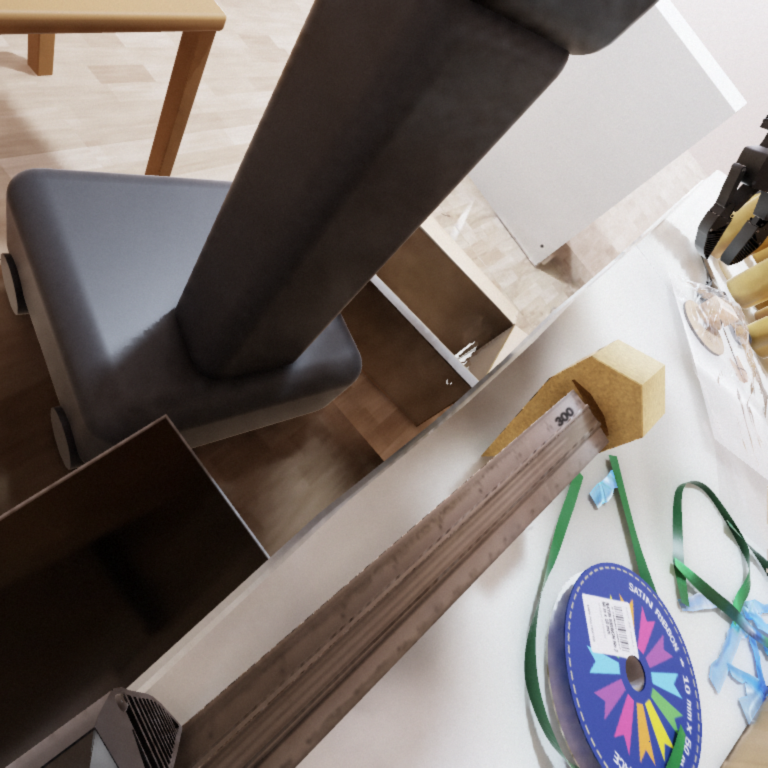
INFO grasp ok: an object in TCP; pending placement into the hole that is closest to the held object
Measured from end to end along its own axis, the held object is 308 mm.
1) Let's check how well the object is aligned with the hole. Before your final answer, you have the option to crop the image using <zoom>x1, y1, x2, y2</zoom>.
<zoom>440, 340, 660, 560</zoom>
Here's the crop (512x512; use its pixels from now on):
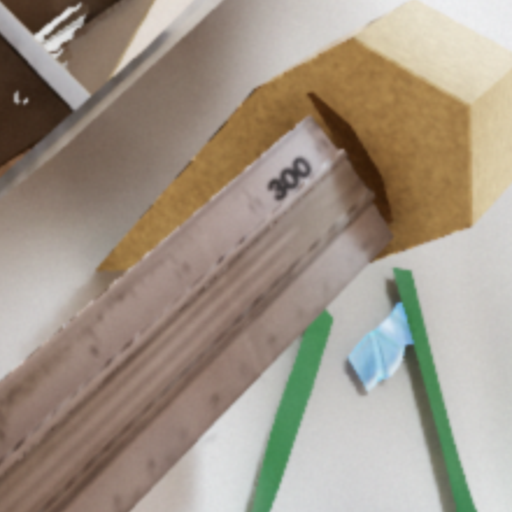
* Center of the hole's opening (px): (356, 155)
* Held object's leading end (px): (354, 174)
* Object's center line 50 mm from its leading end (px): (221, 301)
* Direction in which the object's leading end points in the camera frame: [0.73, -0.46, 0.51]
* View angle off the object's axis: 43°
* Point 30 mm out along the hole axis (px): (297, 202)
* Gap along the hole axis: 4.7 mm
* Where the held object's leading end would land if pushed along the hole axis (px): (363, 167)
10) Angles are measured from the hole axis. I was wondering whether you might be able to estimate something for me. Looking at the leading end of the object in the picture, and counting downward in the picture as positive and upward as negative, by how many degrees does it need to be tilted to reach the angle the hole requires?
+13°
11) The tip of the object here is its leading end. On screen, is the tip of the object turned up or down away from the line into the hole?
up
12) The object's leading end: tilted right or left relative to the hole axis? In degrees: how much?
Right, 5°
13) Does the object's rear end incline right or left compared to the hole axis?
Left
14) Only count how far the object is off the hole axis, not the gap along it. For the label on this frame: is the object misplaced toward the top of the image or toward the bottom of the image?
Bottom
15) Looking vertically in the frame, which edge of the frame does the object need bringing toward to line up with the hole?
The top edge
